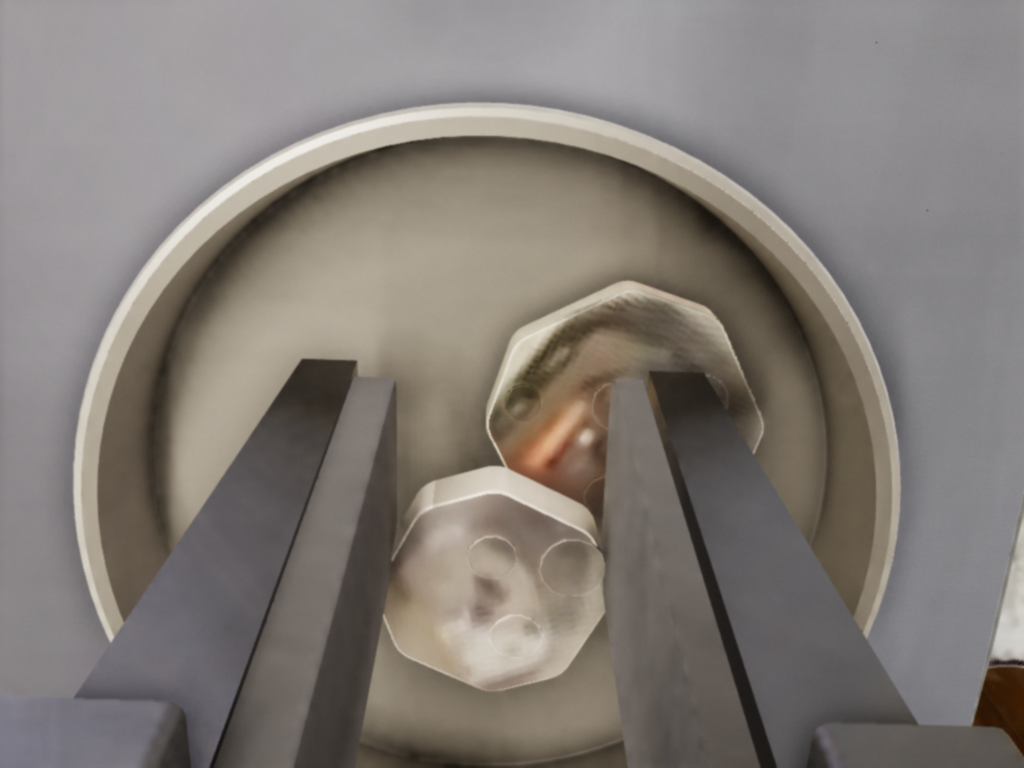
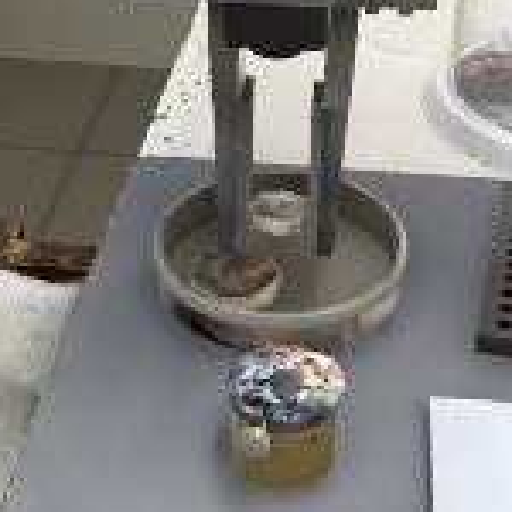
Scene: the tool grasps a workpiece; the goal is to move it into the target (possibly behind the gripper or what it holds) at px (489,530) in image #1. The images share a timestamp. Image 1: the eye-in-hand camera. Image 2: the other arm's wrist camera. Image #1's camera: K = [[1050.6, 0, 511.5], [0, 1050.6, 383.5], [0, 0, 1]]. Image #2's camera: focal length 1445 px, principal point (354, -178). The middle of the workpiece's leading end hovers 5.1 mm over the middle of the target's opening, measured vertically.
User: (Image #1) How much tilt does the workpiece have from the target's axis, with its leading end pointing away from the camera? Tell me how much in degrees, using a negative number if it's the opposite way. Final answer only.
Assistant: -6
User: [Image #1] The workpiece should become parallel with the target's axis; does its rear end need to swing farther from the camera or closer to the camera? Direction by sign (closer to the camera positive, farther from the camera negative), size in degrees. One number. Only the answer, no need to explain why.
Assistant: 6
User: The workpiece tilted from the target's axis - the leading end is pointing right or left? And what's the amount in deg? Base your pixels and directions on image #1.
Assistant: 1° right
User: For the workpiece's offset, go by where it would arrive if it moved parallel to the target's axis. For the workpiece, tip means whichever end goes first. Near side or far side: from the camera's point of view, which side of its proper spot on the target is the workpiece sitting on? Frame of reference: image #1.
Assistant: Far side
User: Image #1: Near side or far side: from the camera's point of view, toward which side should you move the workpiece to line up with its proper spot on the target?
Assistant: Near side
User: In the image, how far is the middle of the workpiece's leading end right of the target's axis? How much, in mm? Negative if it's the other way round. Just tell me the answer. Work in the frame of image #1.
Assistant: 0
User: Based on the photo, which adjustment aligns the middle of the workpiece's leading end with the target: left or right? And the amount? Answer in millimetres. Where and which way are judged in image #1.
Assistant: 0 mm
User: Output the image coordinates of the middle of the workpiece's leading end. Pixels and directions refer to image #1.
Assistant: (494, 566)
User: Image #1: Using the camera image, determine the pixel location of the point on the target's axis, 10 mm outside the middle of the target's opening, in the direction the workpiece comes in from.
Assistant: (488, 588)
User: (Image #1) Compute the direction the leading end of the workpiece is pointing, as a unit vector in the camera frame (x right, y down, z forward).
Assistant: [0.00, -0.39, 0.92]
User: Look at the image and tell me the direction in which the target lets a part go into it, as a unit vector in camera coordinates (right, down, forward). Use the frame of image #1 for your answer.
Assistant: [-0.01, -0.29, 0.96]
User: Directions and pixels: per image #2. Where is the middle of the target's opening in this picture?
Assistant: (281, 236)
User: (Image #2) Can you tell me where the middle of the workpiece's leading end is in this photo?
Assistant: (280, 219)
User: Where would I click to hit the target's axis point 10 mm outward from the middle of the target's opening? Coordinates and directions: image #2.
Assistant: (282, 204)
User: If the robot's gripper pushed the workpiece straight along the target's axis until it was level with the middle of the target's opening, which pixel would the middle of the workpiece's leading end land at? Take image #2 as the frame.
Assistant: (280, 235)
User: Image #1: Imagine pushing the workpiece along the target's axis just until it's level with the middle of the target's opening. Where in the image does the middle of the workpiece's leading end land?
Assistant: (494, 538)
